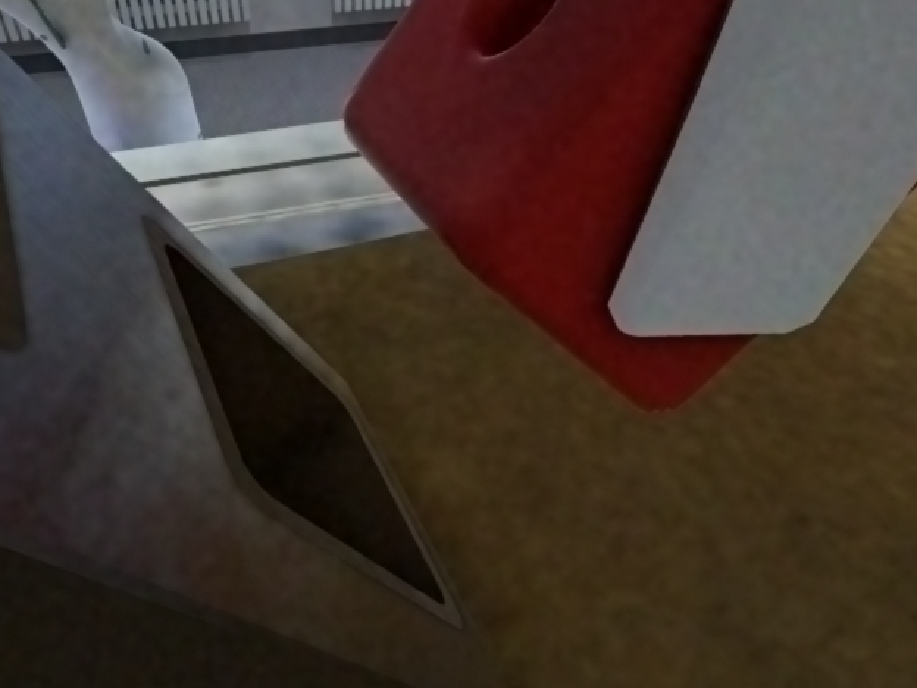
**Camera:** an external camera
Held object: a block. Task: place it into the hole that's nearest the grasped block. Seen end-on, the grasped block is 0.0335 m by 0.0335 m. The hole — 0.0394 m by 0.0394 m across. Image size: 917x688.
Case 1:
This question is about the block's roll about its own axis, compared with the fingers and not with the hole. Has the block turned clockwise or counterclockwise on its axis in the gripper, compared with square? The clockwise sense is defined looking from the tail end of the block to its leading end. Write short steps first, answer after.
Across its leading end, its midline runs from (381, 182) to (578, 347)
Square in the fingers, that would run from (378, 178) to (582, 351)
So it's rolled about 3° counterclockwise
Final answer: Counterclockwise

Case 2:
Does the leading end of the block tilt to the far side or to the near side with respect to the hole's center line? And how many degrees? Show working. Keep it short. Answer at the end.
If it were straight, the block would be seen about 94° from end-on
It's seen about 87° from end-on
Its tail end leans 94 - 87 = 7° to the near side, so its leading end points to the far side
Final answer: 7° to the far side

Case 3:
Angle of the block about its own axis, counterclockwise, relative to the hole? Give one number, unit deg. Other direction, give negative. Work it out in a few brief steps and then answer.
Across its leading end, its midline runs from (381, 182) to (578, 347)
Matched to the hole, that would run from (388, 189) to (571, 340)
So it's rolled about 5° clockwise
Final answer: -5

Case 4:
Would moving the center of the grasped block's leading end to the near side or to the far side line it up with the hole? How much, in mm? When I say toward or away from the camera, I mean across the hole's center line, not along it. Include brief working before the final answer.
Leading end at (494, 277), hole at (312, 431)
Gap along the axis ≈ 26.4 mm
Pushed straight in, it lands at (294, 432)
Its miss has a component of 14.8 px to the near side
Scale that way ≈ 2.17 px/mm
Offset = 14.8 / 2.17 = 6.8 mm
Final answer: 6.8 mm to the far side

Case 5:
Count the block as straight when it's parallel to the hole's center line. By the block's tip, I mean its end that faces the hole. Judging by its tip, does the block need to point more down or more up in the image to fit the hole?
up

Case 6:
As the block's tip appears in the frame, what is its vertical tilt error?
Tip tilted down

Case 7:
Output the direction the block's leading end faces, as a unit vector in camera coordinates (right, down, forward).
[-0.63, 0.68, 0.37]

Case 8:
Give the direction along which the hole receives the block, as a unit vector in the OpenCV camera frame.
[-0.79, 0.57, 0.23]

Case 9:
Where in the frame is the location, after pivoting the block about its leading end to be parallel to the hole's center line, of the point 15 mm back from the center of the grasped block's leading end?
(623, 177)
